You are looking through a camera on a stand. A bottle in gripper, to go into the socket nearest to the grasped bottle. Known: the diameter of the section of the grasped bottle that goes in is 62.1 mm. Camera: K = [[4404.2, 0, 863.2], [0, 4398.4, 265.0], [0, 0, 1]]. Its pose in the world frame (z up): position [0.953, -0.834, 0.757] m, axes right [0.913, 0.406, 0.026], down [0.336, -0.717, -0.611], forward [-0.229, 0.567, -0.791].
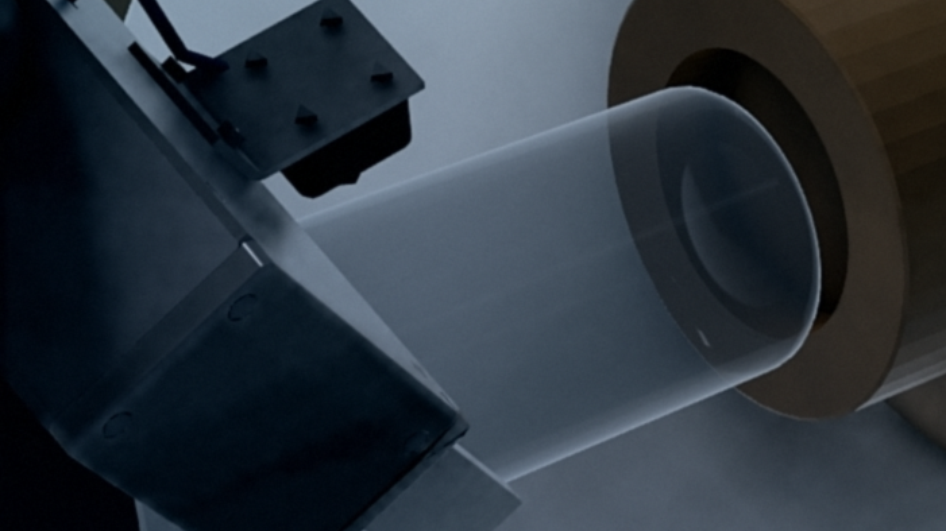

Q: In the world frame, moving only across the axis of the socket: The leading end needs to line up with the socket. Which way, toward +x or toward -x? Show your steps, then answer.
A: Move toward the bottom of the picture ≈ -4.4 mm, along [0.63, -0.52, -0.58]
Move further from the camera ≈ -6.7 mm, along [-0.62, 0.11, -0.78]
x: -4.4 × 0.63 + -6.7 × -0.62 = 1.4 mm
Final answer: +x

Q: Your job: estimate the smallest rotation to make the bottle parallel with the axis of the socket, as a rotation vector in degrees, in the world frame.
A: [0, 0, -1]

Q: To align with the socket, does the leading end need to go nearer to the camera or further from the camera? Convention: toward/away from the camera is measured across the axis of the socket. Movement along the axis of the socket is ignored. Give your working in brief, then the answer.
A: Leading end at (735,222), socket at (750,194)
Gap along the axis ≈ 1.3 mm
Pushed straight in, it lands at (740,221)
Its miss has a component of 18.0 px further from the camera
Scale that way ≈ 2.68 px/mm
Offset = 18.0 / 2.68 = 6.7 mm
Final answer: nearer

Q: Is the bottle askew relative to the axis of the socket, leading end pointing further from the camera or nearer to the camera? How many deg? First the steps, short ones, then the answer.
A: Leading end at (735,222)
50 mm back along its center line: (543,297)
If it were straight, that would be at (541,296)
The difference has a component of 1.0 px nearer to the camera
At about 2.55 px/mm, that's 1.0 / 2.55 = 0.4 mm
Its tail end leans asin(0.4 / 50) = 0° that way
Final answer: 0 deg

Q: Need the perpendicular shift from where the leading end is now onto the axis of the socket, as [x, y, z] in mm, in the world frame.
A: [1.4, 1.5, 7.8]

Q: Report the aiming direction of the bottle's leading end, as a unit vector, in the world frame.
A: [0.46, 0.85, -0.25]

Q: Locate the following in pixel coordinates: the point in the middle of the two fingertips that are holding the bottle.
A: (366,409)

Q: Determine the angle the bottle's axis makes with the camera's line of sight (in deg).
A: 56 deg

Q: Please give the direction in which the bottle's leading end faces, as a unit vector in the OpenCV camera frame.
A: [0.76, -0.31, 0.58]

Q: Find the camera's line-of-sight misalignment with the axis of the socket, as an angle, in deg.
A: 56 deg
